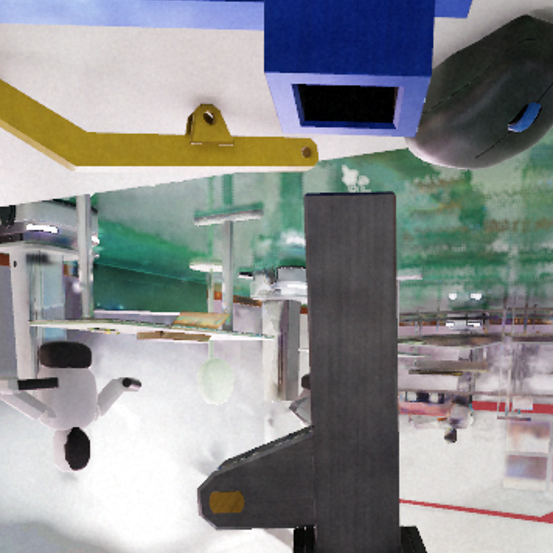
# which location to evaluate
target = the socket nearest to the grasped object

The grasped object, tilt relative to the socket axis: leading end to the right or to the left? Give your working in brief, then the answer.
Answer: Leading end at [347, 203]
50 mm back along its center line: [353, 420]
If it were straight, that would be at [341, 420]
The difference has a component of 12.0 px to the right
At about 4.12 px/mm, that's 12.0 / 4.12 = 2.9 mm
Its back end leans asin(2.9 / 50) = 3° that way, so its leading end points to the left
Final answer: left

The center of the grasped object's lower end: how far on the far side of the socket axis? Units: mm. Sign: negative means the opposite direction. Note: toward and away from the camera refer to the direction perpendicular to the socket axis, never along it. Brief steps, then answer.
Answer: Leading end at [347, 203], socket at [348, 108]
Gap along the axis ≈ 17.6 mm
Pushed straight in, it lands at [350, 120]
Its miss has a component of 12.4 px further from the camera
Scale that way ≈ 1.81 px/mm
Offset = 12.4 / 1.81 = 6.9 mm
Final answer: +6.9
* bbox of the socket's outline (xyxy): [294, 84, 401, 128]
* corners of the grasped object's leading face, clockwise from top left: [303, 192], [396, 190], [386, 212], [305, 214]
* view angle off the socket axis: 69°
